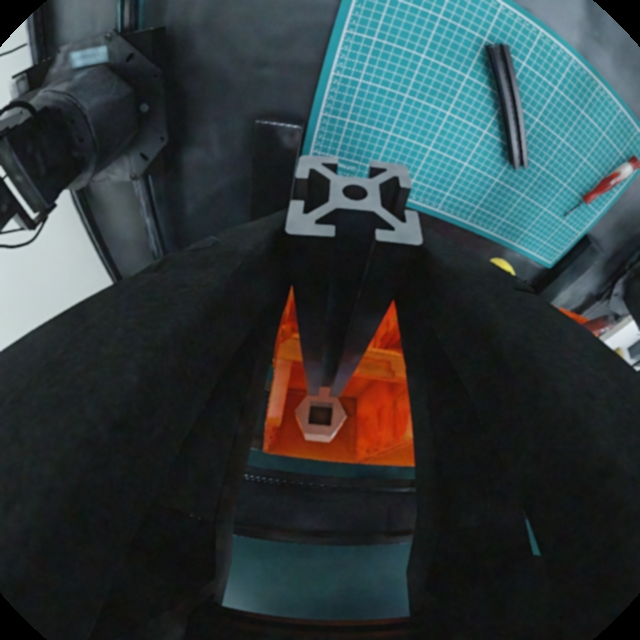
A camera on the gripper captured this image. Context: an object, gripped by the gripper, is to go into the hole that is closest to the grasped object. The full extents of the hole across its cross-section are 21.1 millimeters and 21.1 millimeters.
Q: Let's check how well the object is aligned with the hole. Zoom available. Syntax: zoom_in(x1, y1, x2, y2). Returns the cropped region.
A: zoom_in(250, 310, 410, 470)
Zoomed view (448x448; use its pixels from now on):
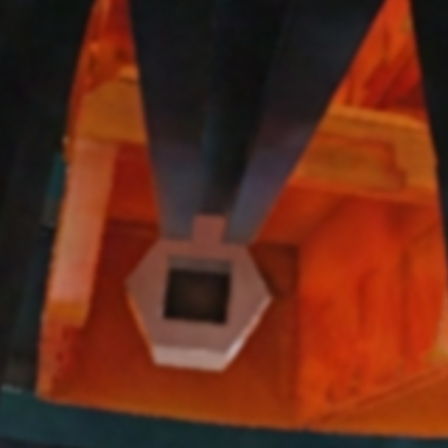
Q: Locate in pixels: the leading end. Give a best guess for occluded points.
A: (209,197)
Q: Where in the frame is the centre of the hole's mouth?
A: (197,288)
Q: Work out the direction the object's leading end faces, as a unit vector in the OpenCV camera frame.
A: [-0.02, 0.41, 0.91]
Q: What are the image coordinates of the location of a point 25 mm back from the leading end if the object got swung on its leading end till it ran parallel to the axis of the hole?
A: (214,152)
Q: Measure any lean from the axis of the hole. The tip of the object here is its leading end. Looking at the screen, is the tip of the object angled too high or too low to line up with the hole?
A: Too high
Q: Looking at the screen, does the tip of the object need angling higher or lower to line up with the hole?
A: Lower
